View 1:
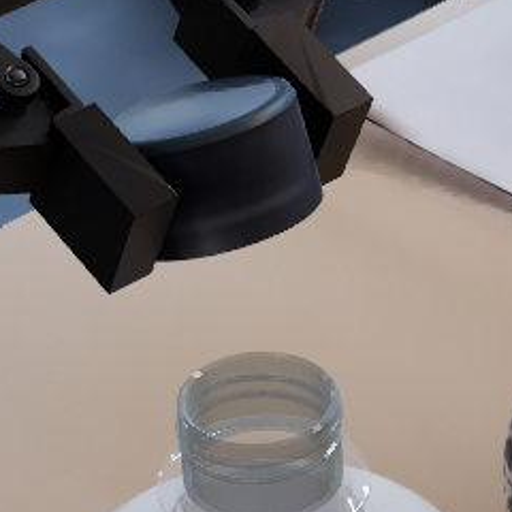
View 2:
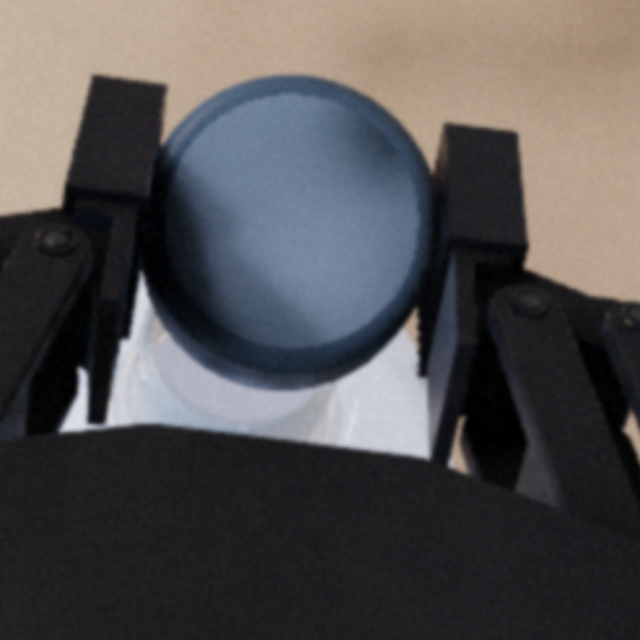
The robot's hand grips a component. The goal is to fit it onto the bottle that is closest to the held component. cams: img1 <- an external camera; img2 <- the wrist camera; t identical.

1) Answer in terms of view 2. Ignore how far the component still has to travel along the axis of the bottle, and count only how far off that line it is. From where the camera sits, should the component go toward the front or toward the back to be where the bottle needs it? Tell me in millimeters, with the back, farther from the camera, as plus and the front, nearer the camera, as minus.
+3.3 mm
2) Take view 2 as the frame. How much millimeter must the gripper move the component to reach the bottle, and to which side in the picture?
2.0 mm to the left
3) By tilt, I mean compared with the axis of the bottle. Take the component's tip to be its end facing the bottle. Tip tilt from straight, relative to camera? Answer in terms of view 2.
19° away from the camera.
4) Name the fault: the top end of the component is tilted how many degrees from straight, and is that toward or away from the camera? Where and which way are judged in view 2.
19 degrees toward the camera
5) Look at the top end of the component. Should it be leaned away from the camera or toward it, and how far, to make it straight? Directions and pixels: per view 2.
Away from the camera, 19 degrees
